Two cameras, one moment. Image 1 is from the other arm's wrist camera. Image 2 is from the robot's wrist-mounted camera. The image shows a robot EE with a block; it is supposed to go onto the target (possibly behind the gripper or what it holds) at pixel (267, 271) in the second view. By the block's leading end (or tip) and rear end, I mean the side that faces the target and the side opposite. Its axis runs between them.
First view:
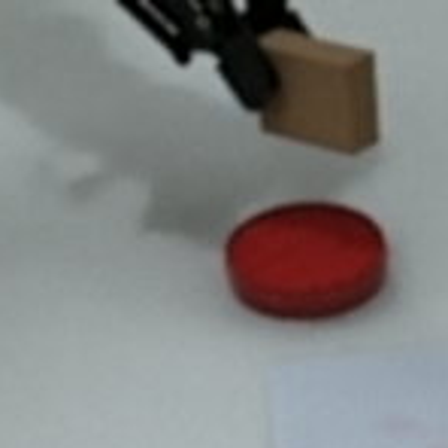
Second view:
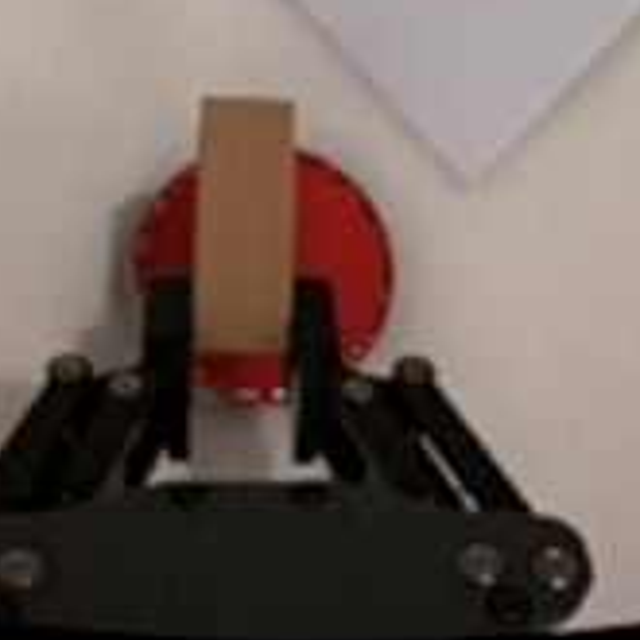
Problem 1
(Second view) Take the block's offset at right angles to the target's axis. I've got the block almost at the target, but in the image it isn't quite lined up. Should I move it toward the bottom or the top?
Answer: bottom

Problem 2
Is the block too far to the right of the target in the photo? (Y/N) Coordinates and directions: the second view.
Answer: N

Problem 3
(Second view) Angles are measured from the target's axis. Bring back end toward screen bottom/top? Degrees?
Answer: Toward screen top, 4°

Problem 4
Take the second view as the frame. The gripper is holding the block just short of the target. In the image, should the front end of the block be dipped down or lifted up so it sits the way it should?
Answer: down

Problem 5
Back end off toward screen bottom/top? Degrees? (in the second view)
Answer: Toward screen bottom, 4°

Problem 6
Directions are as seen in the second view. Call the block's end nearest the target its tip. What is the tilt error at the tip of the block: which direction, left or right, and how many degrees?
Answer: Right, 5°
